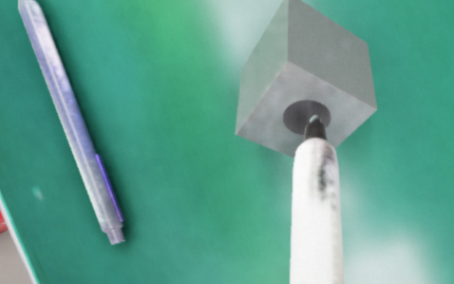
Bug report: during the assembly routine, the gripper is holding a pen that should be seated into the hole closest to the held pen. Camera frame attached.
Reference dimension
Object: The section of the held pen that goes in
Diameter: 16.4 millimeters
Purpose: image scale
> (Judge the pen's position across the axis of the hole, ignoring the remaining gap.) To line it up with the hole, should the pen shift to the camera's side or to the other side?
the other side

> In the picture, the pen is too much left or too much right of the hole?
Too much right
